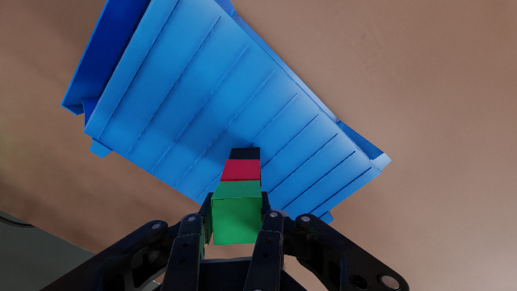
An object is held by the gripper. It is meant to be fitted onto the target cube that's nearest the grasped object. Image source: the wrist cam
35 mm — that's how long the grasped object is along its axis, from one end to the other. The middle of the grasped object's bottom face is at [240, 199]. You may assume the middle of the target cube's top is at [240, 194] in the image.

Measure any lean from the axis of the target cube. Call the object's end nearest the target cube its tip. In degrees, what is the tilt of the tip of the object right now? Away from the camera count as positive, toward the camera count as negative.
+17°

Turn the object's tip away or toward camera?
toward
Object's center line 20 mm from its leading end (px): [238, 210]
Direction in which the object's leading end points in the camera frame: [-0.04, -0.14, 0.99]
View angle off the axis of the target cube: 40°
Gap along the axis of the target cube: 6.9 mm
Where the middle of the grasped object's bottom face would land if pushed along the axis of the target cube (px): [240, 194]
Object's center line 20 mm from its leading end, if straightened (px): [237, 217]
